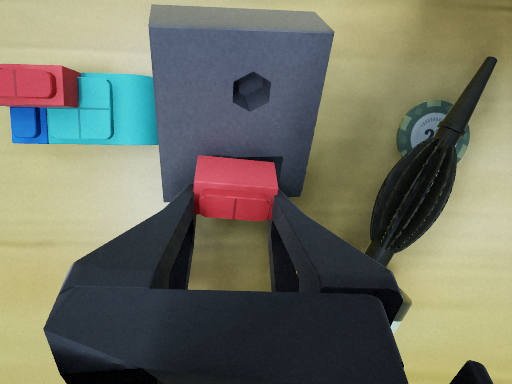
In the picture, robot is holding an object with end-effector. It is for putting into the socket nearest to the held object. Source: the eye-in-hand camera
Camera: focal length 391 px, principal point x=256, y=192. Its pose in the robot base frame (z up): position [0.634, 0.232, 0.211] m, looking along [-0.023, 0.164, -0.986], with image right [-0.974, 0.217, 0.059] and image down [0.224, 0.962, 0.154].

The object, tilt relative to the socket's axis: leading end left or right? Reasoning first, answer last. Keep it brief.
Leading end at x=234, y=174
20 mm back along its center line: x=234, y=202
If it were straight, that would be at x=241, y=205
The difference has a component of 5.7 px left
At about 2.63 px/mm, that's 5.7 / 2.63 = 2.2 mm
Its rear end leans asin(2.2 / 20) = 6° that way, so its leading end points right
=> right
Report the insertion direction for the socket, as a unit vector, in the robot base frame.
[0.00, -0.52, -0.85]
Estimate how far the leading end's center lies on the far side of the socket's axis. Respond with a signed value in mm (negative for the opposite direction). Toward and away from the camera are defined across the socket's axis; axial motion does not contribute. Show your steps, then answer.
Leading end at x=234, y=174, socket at x=245, y=172
Gap along the axis ≈ 5.8 mm
Pushed straight in, it lands at x=233, y=166
Its miss has a component of 8.4 px to the near side
Scale that way ≈ 1.83 px/mm
Offset = 8.4 / 1.83 = 4.6 mm
=> -4.6
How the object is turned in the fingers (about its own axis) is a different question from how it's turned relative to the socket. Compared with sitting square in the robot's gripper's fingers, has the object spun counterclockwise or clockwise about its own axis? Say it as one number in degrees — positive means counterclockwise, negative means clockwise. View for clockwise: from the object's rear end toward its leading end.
-3
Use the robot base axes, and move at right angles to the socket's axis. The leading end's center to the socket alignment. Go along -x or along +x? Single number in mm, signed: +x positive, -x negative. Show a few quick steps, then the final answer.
Move right ≈ 4.5 mm, along [-1.00, 0.01, 0.00]
Move to the far side ≈ 4.6 mm, along [0.01, 0.85, -0.52]
x: 4.5 × -1.0 + 4.6 × 0.01 = -4.5 mm
=> -4.5
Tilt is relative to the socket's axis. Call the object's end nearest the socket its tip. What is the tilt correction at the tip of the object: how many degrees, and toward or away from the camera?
6° toward the camera
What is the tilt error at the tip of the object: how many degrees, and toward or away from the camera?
6° away from the camera
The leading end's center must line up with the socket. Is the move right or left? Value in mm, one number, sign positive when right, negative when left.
4.5
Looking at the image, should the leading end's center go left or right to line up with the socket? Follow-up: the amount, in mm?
right, 4.5 mm
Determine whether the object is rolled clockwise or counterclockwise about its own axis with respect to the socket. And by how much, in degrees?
clockwise, 3°
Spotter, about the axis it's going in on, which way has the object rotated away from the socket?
Clockwise
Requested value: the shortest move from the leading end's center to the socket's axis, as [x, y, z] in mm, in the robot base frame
[-4.4, 4.0, -2.4]
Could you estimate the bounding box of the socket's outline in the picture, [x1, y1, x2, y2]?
[207, 156, 283, 188]
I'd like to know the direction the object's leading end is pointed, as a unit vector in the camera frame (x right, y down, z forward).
[-0.04, -0.57, 0.82]
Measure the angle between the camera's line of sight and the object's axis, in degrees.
32°
